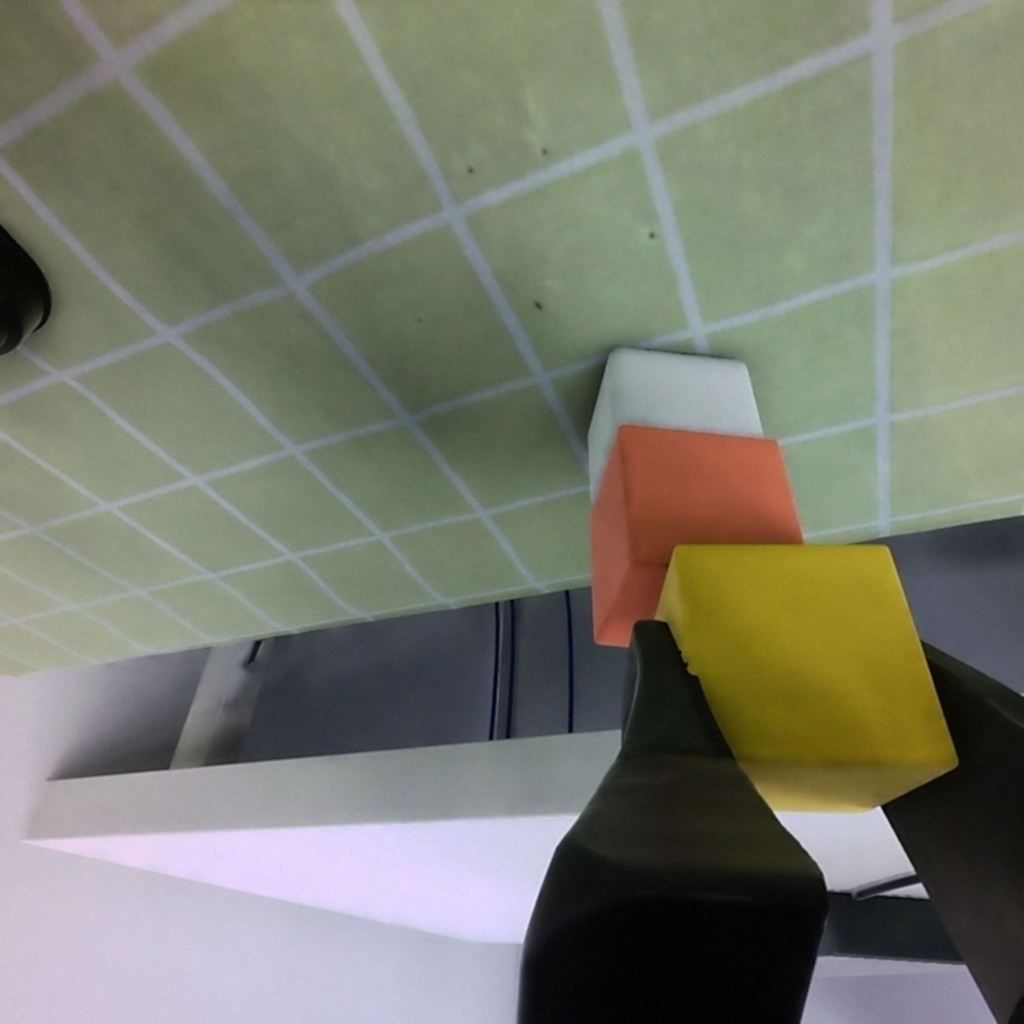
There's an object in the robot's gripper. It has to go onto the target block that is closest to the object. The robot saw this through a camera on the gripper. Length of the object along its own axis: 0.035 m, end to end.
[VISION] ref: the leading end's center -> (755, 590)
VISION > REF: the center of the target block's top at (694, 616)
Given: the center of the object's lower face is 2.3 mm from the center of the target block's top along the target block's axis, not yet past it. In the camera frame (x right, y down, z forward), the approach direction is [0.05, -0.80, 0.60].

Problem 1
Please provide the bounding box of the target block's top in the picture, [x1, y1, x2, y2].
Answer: [593, 562, 817, 659]
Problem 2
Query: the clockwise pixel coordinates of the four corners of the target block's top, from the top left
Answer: (630, 562), (817, 580), (745, 659), (593, 646)
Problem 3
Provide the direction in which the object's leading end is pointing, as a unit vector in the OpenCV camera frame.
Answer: [0.03, -0.83, 0.56]
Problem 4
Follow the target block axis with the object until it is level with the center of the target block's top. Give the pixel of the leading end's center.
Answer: (753, 579)
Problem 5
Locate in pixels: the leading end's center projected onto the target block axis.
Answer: (695, 626)
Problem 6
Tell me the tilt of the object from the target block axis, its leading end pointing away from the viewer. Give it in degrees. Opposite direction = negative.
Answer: -3
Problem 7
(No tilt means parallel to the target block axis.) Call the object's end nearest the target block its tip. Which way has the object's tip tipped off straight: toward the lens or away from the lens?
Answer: Toward the lens, by 3°.
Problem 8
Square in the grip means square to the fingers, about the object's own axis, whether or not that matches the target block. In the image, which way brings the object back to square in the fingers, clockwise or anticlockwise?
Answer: clockwise
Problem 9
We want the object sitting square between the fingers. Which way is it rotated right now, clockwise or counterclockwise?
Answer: Right now it's rotated counterclockwise, by 4°.
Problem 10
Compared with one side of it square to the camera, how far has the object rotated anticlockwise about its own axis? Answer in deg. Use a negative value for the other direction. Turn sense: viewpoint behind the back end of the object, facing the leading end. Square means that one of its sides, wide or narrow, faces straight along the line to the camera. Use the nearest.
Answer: -18
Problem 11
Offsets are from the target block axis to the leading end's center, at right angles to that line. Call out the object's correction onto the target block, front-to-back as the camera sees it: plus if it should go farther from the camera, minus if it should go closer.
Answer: +12.0 mm
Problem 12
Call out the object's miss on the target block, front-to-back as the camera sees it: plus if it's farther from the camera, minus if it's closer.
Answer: -12.0 mm
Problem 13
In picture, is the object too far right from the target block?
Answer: Yes
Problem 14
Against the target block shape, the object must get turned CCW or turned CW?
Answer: CW
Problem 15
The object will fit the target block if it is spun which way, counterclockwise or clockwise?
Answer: clockwise
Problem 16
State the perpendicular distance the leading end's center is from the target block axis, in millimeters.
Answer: 17.0 mm
